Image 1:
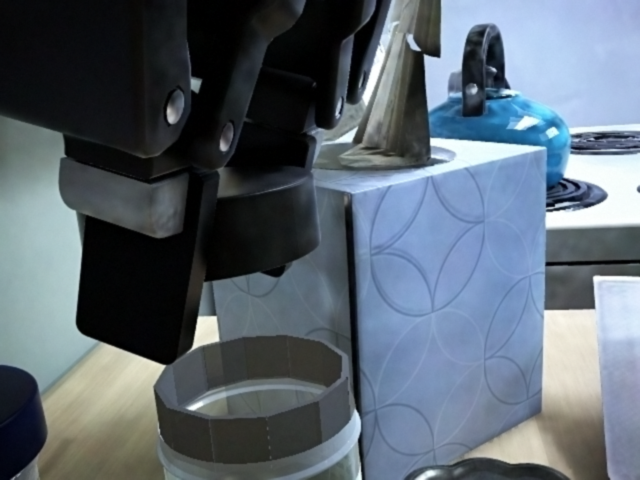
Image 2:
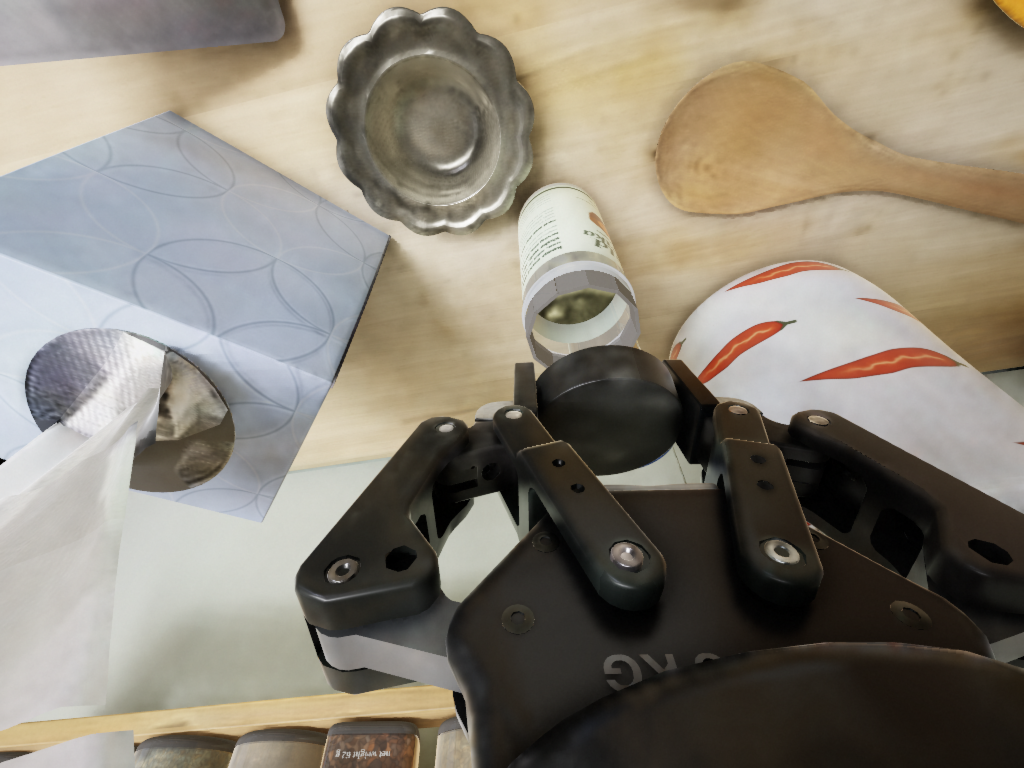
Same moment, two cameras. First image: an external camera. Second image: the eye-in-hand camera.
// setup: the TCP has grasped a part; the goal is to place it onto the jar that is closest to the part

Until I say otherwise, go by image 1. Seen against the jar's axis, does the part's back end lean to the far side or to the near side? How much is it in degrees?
1° to the far side
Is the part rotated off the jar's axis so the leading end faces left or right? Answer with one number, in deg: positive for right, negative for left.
1
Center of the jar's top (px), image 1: (253, 370)
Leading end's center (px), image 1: (205, 251)
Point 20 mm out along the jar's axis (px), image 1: (244, 289)
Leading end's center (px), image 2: (600, 400)
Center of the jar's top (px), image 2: (583, 335)
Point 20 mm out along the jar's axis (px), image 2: (591, 368)
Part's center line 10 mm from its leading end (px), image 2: (604, 421)
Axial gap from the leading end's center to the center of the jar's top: 29.4 mm
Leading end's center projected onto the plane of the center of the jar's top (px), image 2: (587, 349)
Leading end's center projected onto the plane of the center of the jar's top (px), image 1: (220, 373)
